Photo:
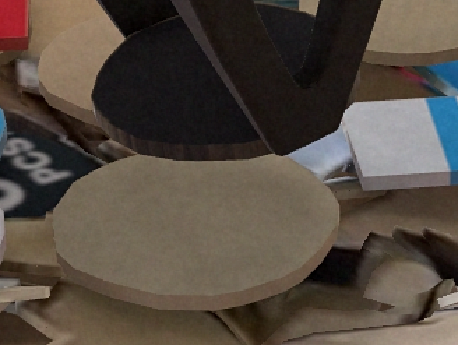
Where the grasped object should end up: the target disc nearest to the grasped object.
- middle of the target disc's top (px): (194, 214)
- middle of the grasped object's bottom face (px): (227, 86)
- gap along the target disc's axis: 0.0319 m
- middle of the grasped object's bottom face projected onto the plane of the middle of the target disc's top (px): (231, 221)
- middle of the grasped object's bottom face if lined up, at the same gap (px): (189, 80)
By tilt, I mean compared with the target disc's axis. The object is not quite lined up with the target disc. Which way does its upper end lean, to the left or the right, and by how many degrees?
To the left, 6°
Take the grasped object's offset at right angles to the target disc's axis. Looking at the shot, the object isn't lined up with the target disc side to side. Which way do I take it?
Left
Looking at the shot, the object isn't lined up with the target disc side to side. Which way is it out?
Right
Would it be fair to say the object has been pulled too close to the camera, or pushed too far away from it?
pulled
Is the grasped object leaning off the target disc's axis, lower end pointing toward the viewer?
no
